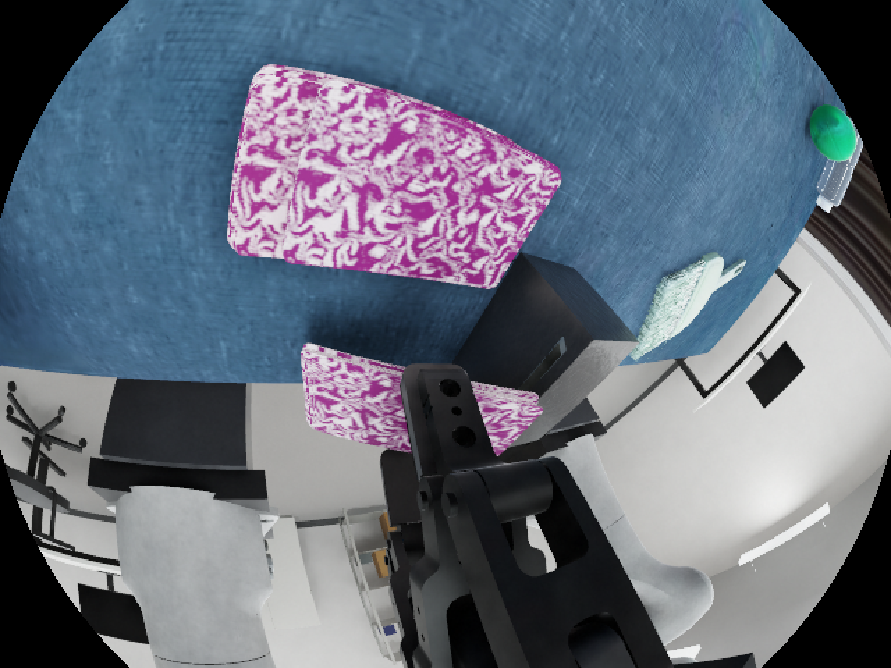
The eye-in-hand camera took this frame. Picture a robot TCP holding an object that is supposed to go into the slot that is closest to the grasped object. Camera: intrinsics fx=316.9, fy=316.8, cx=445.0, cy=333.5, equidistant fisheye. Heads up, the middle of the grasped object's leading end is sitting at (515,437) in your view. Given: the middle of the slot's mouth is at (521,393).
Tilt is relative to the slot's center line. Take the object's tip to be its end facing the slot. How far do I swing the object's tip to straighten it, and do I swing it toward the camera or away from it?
18°, away from the camera
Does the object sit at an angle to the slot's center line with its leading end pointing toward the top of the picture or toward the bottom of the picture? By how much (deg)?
18 deg down
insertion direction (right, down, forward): [0.86, 0.04, 0.51]
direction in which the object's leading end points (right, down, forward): [0.96, 0.23, 0.15]
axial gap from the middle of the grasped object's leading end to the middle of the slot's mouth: 3.3 mm
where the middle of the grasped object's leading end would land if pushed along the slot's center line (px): (520,436)
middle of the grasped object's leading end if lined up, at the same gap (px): (515,393)
